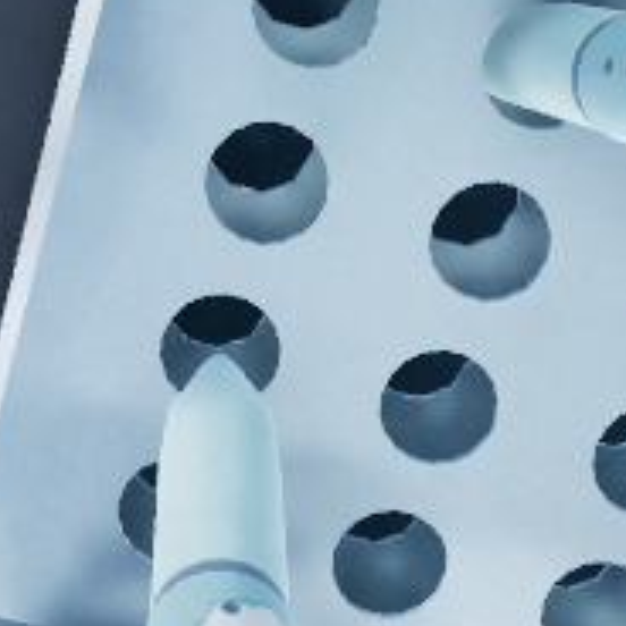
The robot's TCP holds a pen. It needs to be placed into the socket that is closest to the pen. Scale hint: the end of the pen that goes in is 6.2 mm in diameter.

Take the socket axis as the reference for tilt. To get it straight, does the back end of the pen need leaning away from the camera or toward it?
Toward the camera
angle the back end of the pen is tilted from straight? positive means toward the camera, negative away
-6°
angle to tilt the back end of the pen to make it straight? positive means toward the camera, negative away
+6°
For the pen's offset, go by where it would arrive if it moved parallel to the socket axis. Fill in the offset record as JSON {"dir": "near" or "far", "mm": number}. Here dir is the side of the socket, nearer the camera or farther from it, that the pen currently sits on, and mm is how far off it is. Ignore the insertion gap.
{"dir": "near", "mm": 2.0}
